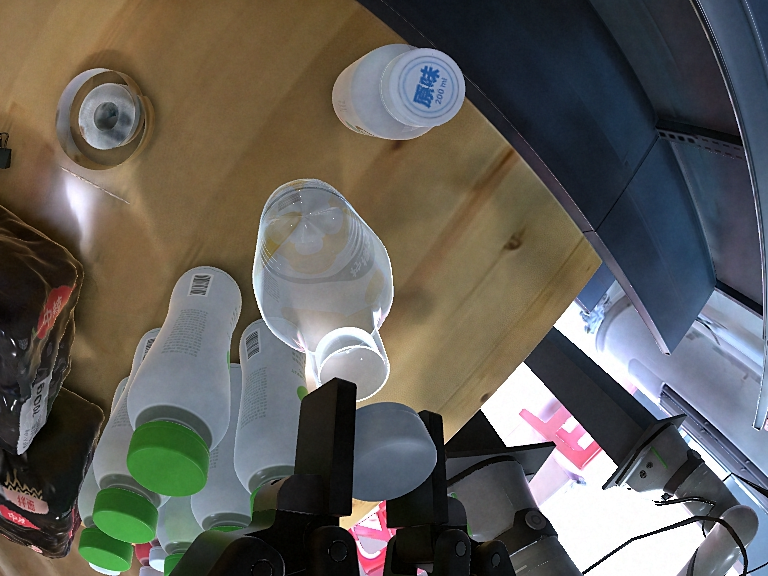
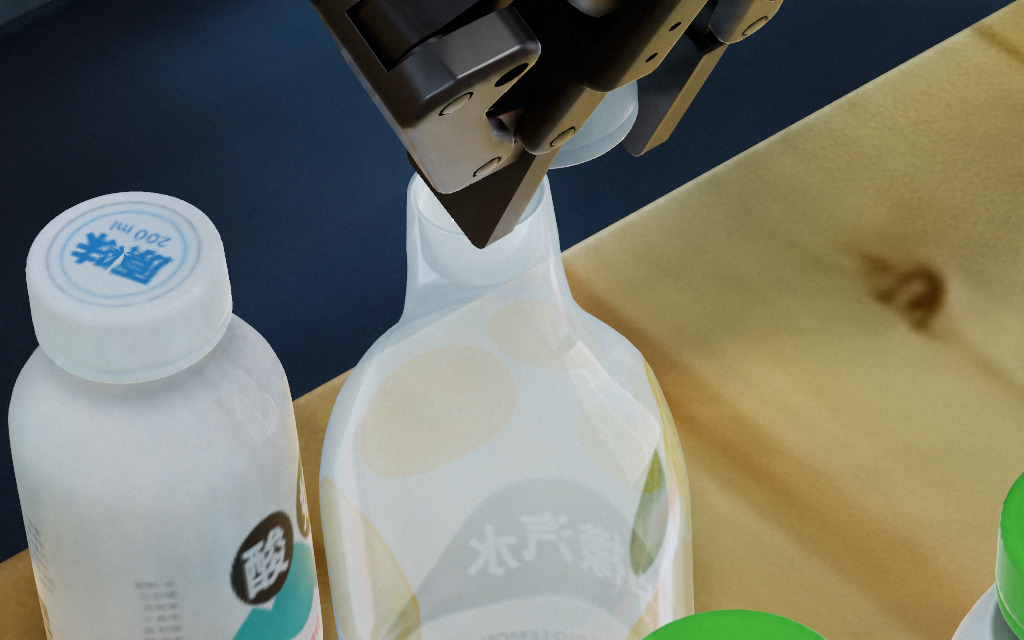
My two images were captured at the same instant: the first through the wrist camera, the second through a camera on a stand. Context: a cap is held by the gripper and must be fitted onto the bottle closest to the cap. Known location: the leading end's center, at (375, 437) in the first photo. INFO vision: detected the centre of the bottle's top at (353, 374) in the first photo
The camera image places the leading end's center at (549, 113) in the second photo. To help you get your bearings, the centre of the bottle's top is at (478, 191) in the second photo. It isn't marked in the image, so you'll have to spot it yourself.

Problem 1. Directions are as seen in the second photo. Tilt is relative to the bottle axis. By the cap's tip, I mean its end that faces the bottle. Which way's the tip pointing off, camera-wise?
Toward the camera.
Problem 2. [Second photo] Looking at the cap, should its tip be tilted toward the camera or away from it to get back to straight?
away
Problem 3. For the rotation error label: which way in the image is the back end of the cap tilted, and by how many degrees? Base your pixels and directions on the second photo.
Left, 2°
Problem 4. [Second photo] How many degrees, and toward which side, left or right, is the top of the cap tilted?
2 degrees, left
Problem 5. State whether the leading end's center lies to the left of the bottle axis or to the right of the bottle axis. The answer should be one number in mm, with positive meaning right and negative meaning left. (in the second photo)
+13
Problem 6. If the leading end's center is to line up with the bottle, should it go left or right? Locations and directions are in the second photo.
left
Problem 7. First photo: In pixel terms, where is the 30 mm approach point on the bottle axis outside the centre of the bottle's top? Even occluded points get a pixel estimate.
(377, 444)
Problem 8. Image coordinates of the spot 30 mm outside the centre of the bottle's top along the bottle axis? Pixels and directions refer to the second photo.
(466, 56)
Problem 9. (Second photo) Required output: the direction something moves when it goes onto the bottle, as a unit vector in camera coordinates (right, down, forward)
[0.06, 0.73, 0.69]
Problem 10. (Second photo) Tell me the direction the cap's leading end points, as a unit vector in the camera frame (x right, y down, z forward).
[0.09, 0.75, 0.66]
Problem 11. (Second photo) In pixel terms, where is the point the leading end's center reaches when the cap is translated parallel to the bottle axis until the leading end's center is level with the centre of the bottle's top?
(554, 188)
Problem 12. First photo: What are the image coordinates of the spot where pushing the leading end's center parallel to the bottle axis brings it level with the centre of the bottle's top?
(363, 402)
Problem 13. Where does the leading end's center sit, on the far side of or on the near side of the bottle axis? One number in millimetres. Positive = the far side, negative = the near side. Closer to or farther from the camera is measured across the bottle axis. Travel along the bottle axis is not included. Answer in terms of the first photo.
+13
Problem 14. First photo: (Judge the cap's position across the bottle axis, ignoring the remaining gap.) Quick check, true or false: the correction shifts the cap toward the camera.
True
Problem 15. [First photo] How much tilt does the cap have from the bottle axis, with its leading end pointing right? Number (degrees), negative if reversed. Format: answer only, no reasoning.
-2
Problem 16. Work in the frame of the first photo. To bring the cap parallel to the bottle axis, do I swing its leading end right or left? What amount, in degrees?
right, 2°
